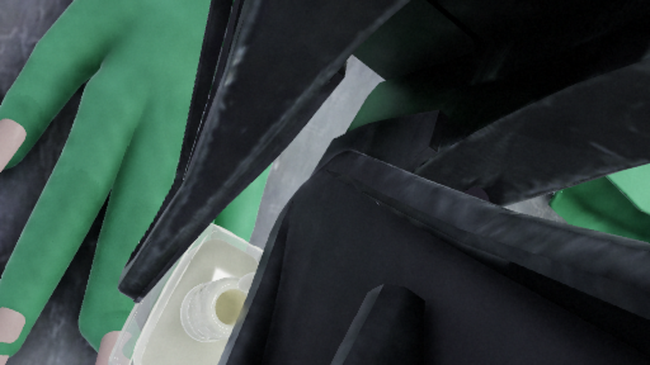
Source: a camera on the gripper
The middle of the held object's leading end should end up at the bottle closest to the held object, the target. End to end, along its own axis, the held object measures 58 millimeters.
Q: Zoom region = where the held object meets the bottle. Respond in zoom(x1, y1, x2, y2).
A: zoom(160, 190, 300, 330)
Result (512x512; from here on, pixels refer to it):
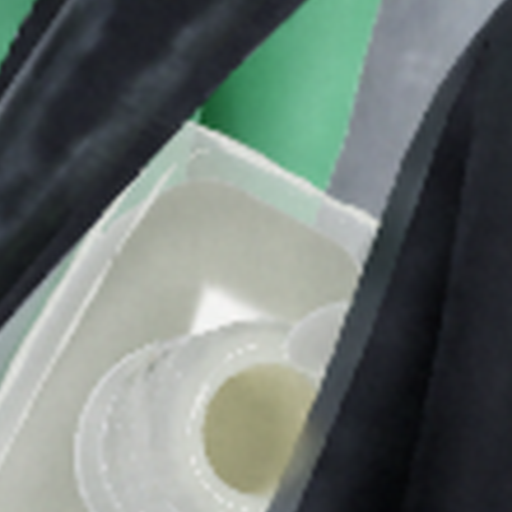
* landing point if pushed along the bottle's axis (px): (249, 358)

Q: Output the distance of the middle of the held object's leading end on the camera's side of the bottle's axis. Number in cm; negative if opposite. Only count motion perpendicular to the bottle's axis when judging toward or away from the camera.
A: 0.0

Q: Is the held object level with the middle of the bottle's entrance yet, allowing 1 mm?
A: no

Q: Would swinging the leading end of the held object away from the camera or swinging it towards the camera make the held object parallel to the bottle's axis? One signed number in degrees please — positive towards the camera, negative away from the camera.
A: -2
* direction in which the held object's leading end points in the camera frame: [-0.52, 0.14, 0.84]
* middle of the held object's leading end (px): (307, 339)
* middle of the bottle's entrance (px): (267, 428)
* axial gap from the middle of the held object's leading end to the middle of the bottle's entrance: 0.8 cm
